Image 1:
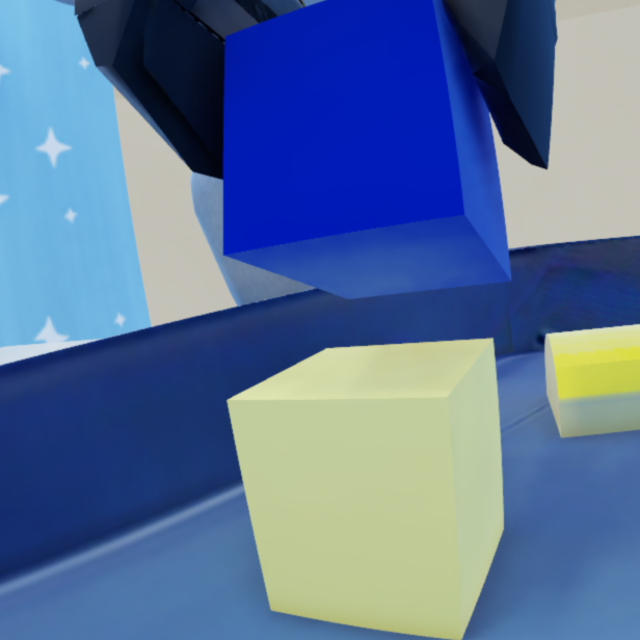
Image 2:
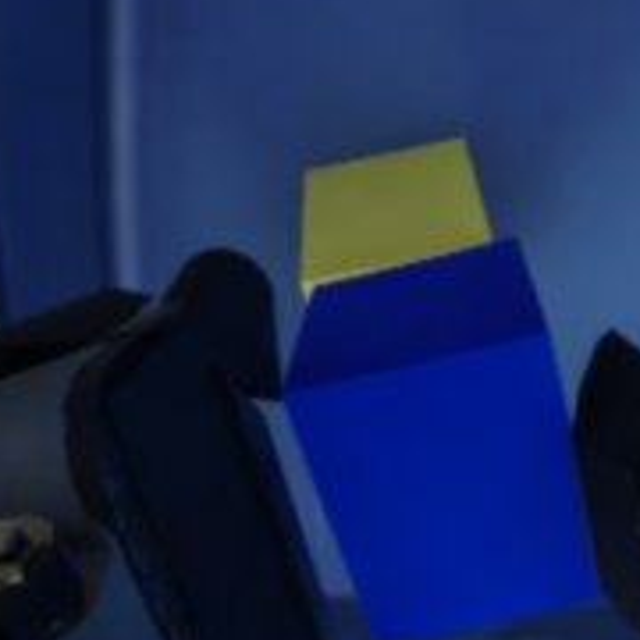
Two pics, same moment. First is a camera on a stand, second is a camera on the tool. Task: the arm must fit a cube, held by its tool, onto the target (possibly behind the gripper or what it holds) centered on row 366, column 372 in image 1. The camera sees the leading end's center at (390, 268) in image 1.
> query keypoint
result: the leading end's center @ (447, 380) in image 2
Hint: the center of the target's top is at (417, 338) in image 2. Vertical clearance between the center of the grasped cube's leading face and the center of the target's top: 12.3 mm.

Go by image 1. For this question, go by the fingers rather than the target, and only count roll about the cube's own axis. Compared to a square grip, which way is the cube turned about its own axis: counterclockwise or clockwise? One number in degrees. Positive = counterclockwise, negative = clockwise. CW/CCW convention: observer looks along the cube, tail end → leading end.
1
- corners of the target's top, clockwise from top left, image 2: (299, 282), (494, 241), (522, 386), (350, 421)
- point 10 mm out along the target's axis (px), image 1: (361, 290)
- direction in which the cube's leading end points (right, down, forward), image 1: [0.03, 0.99, -0.10]
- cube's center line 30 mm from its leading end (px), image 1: (373, 69)

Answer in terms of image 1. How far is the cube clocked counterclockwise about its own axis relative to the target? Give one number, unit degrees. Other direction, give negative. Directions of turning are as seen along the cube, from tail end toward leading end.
2

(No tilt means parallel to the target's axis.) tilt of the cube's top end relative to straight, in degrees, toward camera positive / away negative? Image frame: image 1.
-16°
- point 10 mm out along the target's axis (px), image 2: (422, 385)
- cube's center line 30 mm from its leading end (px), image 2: (456, 508)

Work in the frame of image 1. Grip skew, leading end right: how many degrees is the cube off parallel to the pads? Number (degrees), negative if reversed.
-1

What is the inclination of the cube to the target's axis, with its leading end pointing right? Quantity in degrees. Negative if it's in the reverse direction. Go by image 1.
-5

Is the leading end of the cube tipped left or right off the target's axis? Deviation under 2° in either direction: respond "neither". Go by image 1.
left
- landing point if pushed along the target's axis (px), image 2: (439, 323)
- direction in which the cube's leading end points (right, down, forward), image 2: [-0.01, -0.20, 0.98]
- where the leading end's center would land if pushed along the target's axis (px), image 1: (403, 361)
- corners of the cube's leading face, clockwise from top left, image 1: (223, 255), (464, 214), (511, 281), (348, 299)
